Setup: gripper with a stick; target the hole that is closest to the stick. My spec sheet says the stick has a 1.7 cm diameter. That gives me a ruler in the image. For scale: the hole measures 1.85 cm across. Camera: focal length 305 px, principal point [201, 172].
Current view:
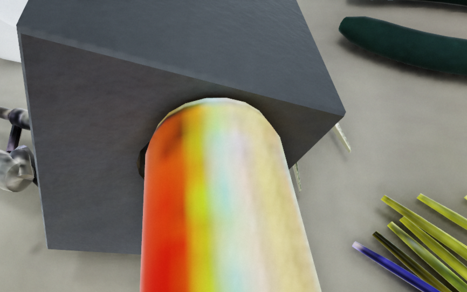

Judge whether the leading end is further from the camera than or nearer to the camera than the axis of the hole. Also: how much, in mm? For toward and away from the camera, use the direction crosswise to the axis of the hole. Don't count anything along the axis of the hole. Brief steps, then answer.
Leading end at [211, 140], hole at [198, 166]
Gap along the axis ≈ 1.0 mm
Pushed straight in, it lands at [211, 134]
Its miss has a component of 30.6 px nearer to the camera
Scale that way ≈ 4.22 px/mm
Offset = 30.6 / 4.22 = 7.3 mm
=> 7.3 mm nearer
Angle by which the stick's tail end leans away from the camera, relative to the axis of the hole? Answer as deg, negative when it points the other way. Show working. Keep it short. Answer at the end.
If it were straight, the stick would be seen about 51° from end-on
It's seen about 51° from end-on
Its tail end leans 51 - 51 = 0°
=> 0
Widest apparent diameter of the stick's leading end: 122 px
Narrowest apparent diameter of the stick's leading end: 79 px
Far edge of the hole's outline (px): [201, 196]
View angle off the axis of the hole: 55°
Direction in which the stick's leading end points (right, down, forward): [-0.07, -0.83, 0.55]
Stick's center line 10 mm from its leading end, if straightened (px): [218, 207]
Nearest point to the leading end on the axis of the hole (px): [198, 171]
